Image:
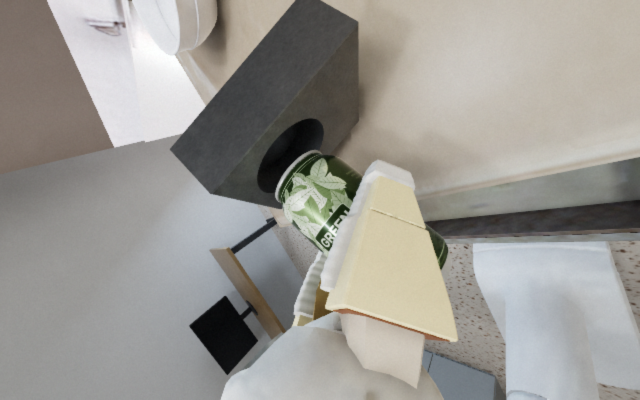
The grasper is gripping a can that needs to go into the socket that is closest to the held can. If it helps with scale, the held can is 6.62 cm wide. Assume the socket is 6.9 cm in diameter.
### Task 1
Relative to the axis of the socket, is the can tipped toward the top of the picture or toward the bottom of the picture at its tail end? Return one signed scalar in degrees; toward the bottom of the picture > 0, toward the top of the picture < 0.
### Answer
-1

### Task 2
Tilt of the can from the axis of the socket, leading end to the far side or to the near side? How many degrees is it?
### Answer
0°

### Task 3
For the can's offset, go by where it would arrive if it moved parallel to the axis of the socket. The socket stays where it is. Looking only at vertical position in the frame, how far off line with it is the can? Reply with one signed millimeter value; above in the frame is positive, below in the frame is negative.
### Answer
-7.6 mm

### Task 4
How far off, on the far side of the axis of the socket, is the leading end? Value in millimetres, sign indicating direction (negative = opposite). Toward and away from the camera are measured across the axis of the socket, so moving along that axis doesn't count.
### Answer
14.5

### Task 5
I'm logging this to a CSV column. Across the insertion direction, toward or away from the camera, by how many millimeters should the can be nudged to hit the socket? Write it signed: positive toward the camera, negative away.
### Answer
14.5

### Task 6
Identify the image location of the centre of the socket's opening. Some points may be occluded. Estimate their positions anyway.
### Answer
(293, 159)

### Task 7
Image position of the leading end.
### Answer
(299, 176)

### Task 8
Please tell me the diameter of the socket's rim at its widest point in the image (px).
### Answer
90

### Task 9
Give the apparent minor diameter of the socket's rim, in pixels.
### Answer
43

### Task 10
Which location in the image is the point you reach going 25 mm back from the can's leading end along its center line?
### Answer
(320, 195)

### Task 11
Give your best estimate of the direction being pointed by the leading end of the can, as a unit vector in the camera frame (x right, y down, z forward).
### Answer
[-0.74, -0.64, 0.23]

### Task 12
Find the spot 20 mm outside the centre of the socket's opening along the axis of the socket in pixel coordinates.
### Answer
(311, 175)

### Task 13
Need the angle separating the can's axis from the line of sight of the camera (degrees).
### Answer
68

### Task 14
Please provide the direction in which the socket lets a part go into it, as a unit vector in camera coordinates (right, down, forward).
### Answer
[-0.72, -0.65, 0.24]

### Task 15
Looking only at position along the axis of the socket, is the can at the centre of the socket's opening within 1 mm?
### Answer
No

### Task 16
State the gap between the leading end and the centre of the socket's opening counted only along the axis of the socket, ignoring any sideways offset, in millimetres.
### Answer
7.0

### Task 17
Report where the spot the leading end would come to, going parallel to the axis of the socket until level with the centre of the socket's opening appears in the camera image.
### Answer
(293, 171)

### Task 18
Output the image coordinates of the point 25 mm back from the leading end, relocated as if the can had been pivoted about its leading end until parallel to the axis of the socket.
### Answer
(320, 195)

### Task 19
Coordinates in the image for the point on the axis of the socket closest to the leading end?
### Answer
(299, 164)
